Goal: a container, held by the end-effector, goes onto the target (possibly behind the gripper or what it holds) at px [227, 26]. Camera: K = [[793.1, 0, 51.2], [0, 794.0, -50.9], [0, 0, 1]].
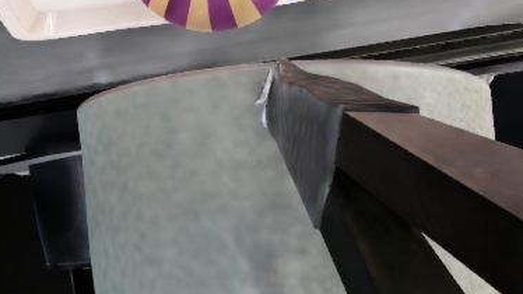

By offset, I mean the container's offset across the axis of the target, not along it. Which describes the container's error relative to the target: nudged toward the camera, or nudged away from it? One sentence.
It's nudged away from the camera.
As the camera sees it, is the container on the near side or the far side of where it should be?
the far side
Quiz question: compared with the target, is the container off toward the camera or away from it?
Away from it
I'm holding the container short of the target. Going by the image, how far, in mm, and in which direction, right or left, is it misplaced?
8.5 mm, right
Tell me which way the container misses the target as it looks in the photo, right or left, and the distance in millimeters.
Right, 8.5 millimeters
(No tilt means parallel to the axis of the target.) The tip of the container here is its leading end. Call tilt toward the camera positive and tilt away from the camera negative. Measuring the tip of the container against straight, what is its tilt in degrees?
-5.3°
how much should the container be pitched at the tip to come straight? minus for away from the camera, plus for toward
+5.3°
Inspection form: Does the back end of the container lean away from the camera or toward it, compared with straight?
The back end leans 5.3° toward the camera.
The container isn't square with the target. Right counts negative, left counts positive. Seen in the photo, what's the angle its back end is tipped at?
7.1°
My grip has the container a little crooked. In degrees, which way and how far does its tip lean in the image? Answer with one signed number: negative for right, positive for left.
-7.1°
